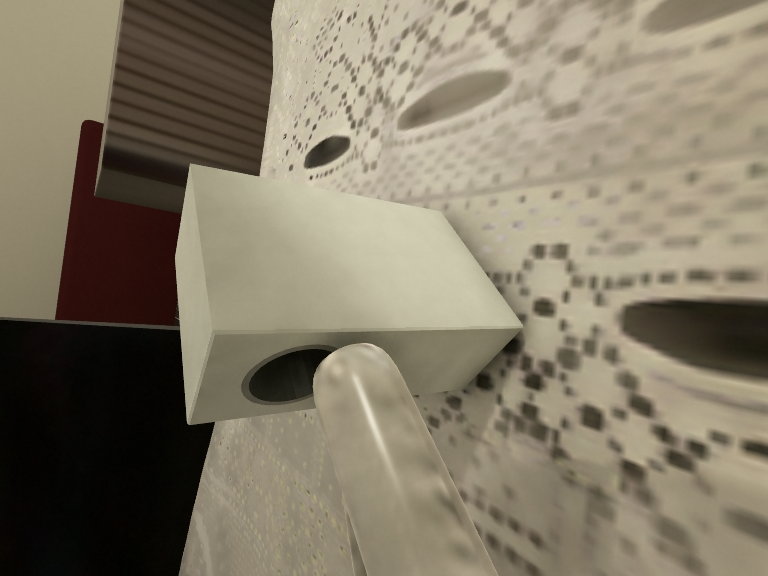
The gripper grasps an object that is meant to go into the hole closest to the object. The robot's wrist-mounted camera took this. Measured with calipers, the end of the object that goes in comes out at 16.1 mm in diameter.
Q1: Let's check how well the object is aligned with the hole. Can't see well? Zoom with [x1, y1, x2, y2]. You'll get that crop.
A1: [100, 186, 490, 576]
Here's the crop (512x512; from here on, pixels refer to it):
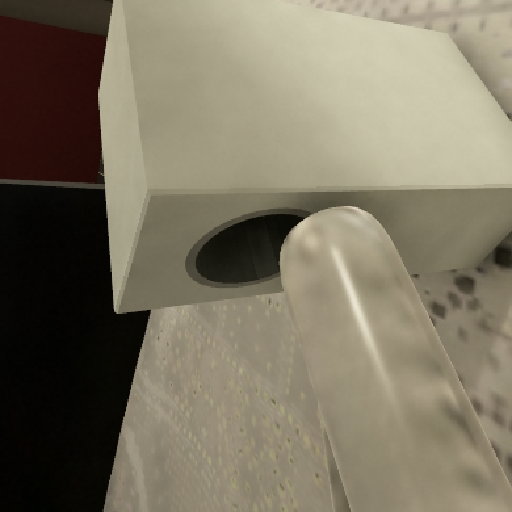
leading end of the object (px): [324, 227]
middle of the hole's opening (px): [258, 250]
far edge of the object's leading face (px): [328, 248]
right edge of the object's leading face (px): [367, 211]
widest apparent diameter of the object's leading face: 94 px
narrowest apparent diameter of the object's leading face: 44 px
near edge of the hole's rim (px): [245, 220]
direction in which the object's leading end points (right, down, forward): [-0.38, -0.73, 0.57]
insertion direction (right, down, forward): [-0.36, -0.72, 0.59]
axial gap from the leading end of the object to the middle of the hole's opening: 3 mm
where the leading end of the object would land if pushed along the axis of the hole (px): [317, 208]
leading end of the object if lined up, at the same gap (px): [263, 270]
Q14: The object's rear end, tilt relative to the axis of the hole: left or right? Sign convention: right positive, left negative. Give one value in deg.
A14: +1
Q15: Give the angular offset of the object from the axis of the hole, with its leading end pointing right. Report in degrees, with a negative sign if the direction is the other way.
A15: -1
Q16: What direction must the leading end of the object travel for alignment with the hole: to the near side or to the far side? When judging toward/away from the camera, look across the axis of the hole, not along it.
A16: far side
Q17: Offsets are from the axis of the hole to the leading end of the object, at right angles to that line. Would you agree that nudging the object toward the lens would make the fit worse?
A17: Yes
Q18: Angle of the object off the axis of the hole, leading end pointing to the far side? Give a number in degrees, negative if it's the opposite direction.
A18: -1
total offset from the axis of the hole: 12 mm
